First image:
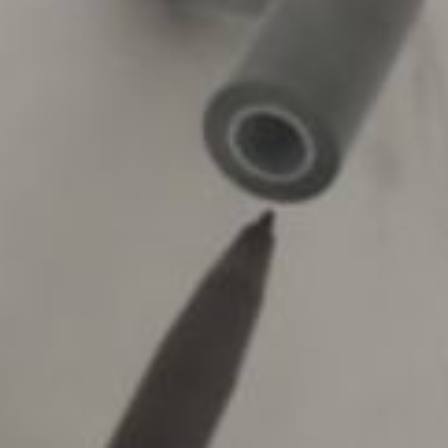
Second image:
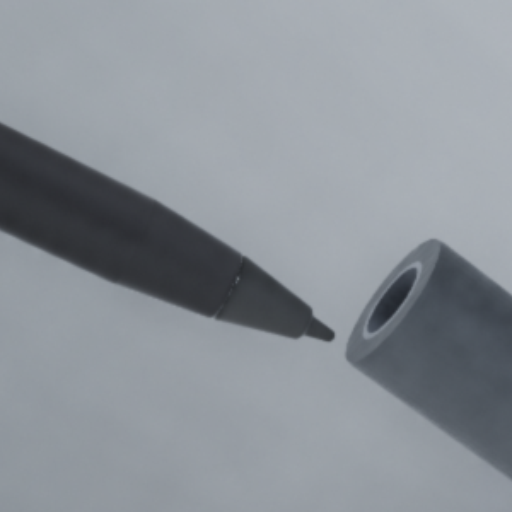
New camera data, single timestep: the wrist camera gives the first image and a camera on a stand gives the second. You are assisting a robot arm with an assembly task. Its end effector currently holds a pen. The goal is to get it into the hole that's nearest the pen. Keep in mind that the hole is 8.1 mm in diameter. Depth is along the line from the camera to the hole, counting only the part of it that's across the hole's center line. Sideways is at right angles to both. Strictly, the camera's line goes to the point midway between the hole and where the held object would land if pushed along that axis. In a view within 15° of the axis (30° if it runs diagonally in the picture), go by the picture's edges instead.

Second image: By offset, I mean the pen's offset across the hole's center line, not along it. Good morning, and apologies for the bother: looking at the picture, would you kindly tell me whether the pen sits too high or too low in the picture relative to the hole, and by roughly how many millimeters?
Too low, by 6.5 mm
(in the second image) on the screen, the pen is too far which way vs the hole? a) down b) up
a
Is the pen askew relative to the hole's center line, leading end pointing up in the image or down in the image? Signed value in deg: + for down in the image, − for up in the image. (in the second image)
-10
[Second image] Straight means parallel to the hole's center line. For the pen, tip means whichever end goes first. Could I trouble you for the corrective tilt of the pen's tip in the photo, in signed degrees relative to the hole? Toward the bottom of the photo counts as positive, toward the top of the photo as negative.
+10°
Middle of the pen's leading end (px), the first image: (271, 210)
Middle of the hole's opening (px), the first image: (270, 144)
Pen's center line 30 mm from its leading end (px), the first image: (164, 433)
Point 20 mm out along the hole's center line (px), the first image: (201, 264)
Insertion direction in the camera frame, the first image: [0.33, -0.71, 0.62]
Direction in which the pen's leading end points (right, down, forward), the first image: [0.35, -0.81, 0.48]
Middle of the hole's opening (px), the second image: (392, 300)
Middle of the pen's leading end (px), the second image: (334, 338)
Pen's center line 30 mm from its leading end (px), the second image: (56, 204)
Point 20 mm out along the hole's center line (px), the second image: (232, 181)
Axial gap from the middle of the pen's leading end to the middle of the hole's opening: 2.8 mm
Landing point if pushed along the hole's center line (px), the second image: (356, 354)
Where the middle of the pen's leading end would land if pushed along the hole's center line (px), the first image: (279, 195)
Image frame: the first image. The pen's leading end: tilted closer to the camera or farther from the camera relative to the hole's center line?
Closer
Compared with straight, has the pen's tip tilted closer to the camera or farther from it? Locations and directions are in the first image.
Closer to the camera.
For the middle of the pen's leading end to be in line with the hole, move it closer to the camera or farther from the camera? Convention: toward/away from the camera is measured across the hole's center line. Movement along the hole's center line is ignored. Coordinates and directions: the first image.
Closer
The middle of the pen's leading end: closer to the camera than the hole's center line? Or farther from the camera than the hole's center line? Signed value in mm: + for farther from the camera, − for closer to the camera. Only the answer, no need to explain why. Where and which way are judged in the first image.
5.6
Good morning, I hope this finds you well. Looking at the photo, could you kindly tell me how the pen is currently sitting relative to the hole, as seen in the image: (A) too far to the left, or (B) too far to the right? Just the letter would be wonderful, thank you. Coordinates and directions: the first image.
B
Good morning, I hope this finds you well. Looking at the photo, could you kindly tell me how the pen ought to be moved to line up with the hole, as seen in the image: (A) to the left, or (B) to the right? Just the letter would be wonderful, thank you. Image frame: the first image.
A
